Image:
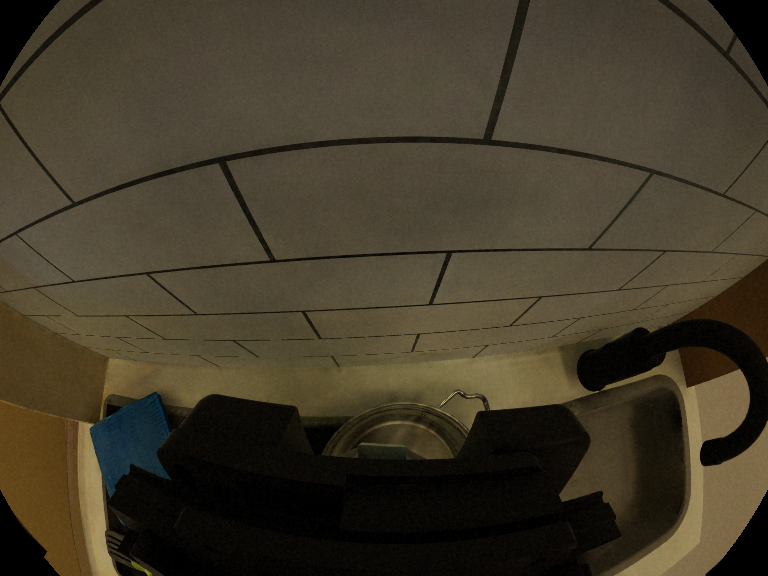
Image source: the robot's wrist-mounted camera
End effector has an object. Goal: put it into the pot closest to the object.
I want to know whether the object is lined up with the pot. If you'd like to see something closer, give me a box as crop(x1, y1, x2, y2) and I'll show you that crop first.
crop(290, 266, 600, 576)
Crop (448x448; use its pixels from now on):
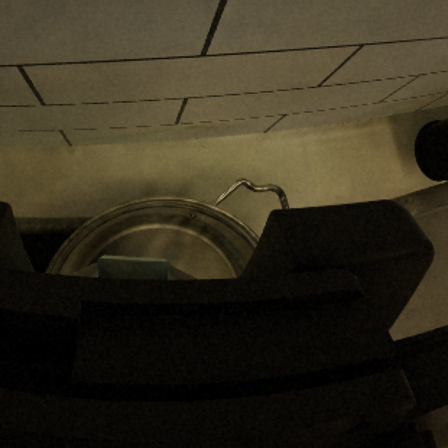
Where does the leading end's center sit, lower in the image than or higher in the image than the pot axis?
Higher
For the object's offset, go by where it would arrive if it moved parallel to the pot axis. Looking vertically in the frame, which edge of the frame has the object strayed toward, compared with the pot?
The top edge
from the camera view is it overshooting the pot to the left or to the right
to the left
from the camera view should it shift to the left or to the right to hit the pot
to the right
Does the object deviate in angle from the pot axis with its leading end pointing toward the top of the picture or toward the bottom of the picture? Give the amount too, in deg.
Unclear from this view: somewhere between 25° up and 5° down. I'd look again from closer, or from another side.
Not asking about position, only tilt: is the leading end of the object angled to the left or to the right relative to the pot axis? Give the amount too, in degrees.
Can't tell exactly from this view: probably between 18° left and 11° right. A closer look or another angle would help.
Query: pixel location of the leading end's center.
(132, 286)
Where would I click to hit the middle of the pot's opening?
(163, 315)
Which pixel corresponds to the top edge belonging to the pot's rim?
(162, 200)
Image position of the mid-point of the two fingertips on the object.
(129, 273)
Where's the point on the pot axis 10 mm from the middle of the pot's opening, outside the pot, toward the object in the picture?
(165, 320)
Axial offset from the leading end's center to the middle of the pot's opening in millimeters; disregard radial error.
Hard to tell when looking along the axis: roughly 4 to 24 mm. A look from the side would settle it.
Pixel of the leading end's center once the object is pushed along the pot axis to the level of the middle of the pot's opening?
(132, 283)
